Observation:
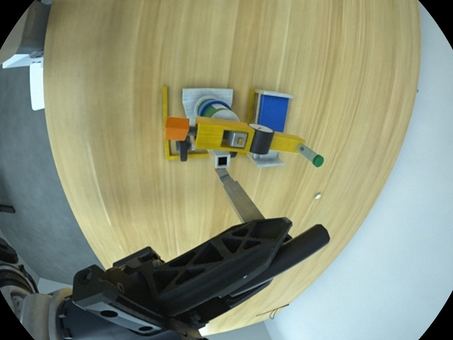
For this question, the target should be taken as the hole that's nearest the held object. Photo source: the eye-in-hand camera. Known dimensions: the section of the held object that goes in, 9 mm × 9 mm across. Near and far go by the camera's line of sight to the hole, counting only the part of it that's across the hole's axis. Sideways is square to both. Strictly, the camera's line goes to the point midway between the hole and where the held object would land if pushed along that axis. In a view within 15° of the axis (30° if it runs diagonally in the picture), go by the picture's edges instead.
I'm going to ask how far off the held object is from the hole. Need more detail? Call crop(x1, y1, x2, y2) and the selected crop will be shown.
crop(170, 120, 270, 220)
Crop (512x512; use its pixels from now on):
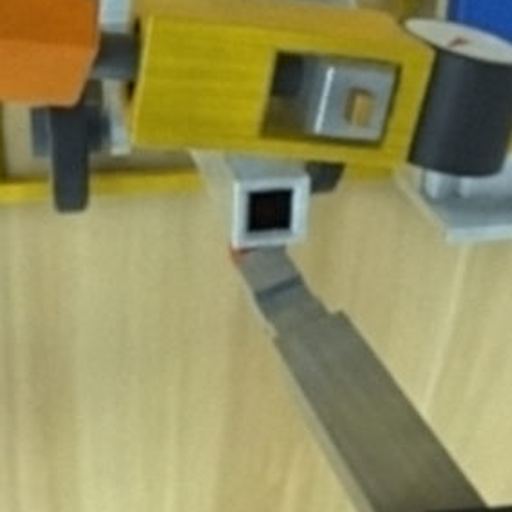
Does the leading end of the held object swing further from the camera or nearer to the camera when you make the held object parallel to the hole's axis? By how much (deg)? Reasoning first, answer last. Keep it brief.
If it were straight, the held object would be seen about 34° from end-on
It's seen about 33° from end-on
Its rear end leans 34 - 33 = 1° nearer to the camera, so its leading end points further from the camera
So: Nearer, 1 degree
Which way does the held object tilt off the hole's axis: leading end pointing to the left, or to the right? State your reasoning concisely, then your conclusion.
Leading end at (257, 264)
50 mm back along its center line: (364, 427)
If it were straight, that would be at (345, 441)
The difference has a component of 23.4 px to the right
At about 7.15 px/mm, that's 23.4 / 7.15 = 3.3 mm
Its rear end leans asin(3.3 / 50) = 4° that way, so its leading end points to the left
So: Left
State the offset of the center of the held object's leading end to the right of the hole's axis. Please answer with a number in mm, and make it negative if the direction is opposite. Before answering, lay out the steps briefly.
Leading end at (257, 264), hole at (271, 213)
Gap along the axis ≈ 15.6 mm
Pushed straight in, it lands at (238, 224)
Its miss has a component of 34.7 px to the left
Scale that way ≈ 5.03 px/mm
Offset = 34.7 / 5.03 = 6.9 mm
So: -6.9
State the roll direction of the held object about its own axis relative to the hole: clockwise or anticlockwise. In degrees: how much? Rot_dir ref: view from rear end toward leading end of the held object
Anticlockwise, 17 degrees
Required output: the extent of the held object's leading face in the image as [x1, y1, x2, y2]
[234, 240, 280, 287]
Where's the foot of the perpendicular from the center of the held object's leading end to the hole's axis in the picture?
(293, 251)
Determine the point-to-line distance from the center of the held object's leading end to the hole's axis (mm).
7.0 mm
